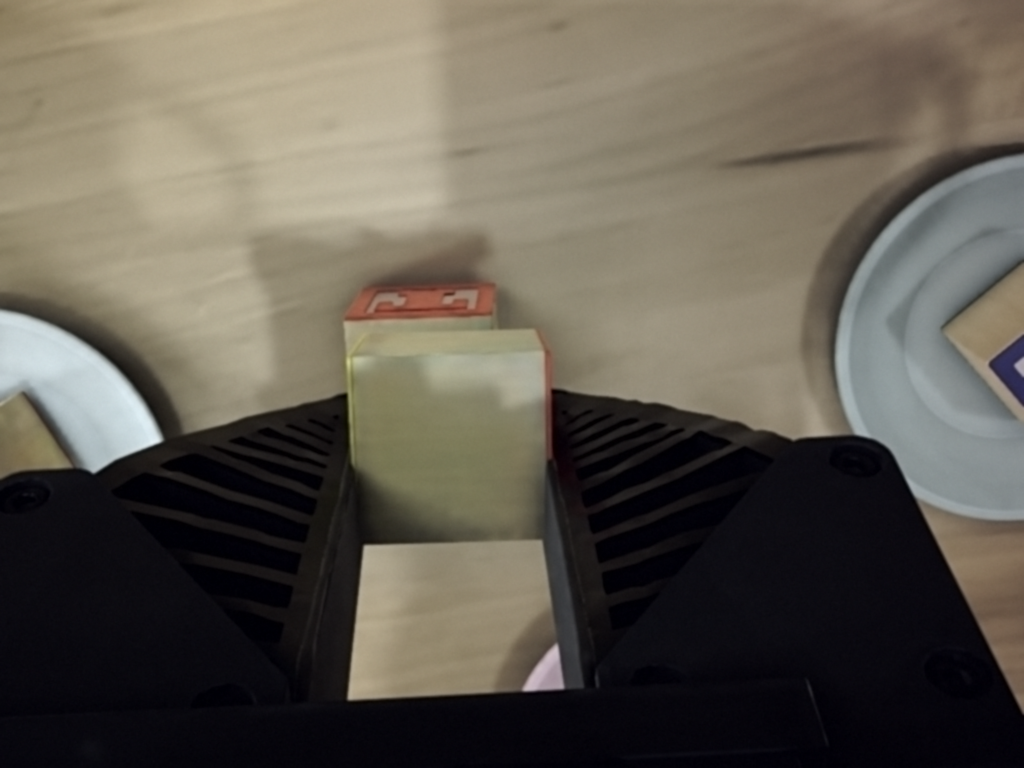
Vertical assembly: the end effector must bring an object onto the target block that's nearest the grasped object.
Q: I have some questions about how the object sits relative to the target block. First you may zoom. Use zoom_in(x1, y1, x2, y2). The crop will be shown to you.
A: zoom_in(280, 200, 660, 580)
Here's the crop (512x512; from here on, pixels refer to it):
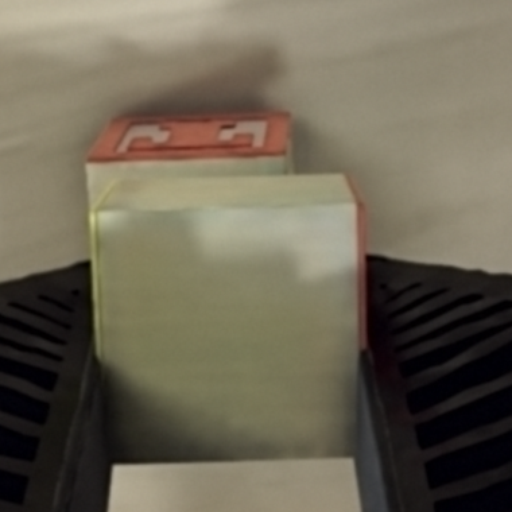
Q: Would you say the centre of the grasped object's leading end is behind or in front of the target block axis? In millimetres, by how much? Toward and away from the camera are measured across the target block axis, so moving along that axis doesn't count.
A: In front, 6.0 mm
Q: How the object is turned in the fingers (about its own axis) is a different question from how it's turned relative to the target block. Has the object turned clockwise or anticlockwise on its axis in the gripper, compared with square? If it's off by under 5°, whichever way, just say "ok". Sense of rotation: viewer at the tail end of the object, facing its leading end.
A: ok
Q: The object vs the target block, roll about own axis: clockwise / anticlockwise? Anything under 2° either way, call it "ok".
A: ok
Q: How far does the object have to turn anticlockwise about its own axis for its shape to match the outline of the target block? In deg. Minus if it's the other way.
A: 1
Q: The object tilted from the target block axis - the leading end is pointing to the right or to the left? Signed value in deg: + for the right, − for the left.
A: -1
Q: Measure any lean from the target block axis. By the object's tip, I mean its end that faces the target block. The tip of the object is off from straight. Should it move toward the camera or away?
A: toward
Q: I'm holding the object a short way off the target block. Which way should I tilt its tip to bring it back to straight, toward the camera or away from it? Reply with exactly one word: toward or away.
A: toward
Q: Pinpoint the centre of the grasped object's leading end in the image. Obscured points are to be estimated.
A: (235, 288)
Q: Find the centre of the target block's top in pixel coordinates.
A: (191, 254)
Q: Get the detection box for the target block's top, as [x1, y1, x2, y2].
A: [84, 149, 295, 355]
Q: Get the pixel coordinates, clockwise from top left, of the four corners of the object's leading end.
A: (113, 179), (349, 173), (354, 394), (122, 401)
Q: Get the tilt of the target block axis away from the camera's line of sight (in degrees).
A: 17°
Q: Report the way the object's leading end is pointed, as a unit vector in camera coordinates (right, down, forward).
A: [-0.03, -0.16, 0.99]
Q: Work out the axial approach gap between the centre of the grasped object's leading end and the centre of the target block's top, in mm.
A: 29.3 mm
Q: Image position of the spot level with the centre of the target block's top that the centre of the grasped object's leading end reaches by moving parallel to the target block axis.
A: (247, 228)
